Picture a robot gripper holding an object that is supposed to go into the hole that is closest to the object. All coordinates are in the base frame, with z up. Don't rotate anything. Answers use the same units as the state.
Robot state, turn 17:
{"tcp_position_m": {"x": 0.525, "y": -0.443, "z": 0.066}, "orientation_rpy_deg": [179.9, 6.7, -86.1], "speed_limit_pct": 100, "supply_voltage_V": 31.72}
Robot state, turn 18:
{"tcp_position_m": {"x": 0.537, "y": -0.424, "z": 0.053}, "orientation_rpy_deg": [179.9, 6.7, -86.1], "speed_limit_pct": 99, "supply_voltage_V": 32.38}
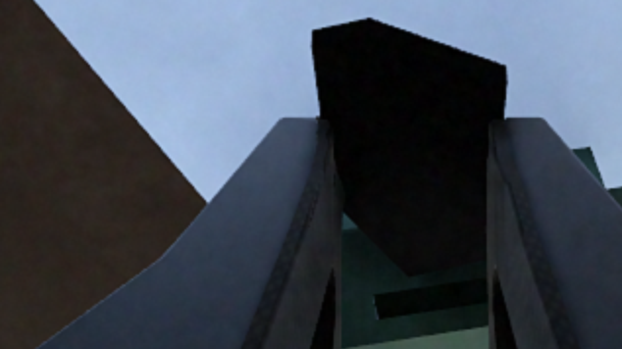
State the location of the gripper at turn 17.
{"x": 0.525, "y": -0.443, "z": 0.066}
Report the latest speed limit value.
99%
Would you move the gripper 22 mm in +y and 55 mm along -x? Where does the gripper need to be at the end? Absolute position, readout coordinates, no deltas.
{"x": 0.482, "y": -0.402, "z": 0.053}
